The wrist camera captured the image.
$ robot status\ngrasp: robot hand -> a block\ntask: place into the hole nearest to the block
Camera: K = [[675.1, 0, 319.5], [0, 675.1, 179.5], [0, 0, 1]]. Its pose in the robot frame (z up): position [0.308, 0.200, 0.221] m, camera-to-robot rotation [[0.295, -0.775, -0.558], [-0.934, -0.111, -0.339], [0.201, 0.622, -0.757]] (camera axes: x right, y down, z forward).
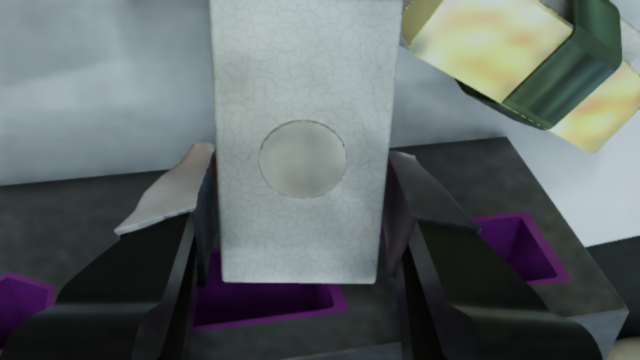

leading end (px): [299, 258]
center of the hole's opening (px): [249, 281]
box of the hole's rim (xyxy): [169, 240, 334, 329]
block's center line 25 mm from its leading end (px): [301, 175]
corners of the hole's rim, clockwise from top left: [169, 257], [316, 240], [334, 307], [172, 329]
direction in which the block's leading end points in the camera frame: [-0.04, 0.86, 0.50]
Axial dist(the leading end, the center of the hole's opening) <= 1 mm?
no
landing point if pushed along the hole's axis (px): [298, 282]
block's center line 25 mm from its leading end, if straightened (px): [299, 184]
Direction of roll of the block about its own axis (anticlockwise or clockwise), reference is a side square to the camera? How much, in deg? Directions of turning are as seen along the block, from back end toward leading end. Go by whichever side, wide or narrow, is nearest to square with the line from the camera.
anticlockwise, 1°
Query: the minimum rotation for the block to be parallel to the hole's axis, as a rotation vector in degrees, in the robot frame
[2, -8, 2]
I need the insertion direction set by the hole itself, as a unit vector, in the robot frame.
[-0.96, -0.27, 0.00]
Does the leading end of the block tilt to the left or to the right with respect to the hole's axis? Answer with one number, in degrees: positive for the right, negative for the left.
-1
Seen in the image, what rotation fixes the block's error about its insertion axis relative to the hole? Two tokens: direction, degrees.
anticlockwise 10
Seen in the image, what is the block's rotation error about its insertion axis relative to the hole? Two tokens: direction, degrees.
clockwise 10
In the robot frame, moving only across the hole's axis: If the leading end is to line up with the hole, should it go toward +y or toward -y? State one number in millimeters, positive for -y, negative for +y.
-13
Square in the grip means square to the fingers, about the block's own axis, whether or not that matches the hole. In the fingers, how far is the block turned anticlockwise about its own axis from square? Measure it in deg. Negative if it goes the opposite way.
-1
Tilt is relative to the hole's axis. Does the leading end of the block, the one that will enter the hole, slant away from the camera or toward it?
toward
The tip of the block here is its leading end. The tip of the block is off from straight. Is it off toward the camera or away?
toward
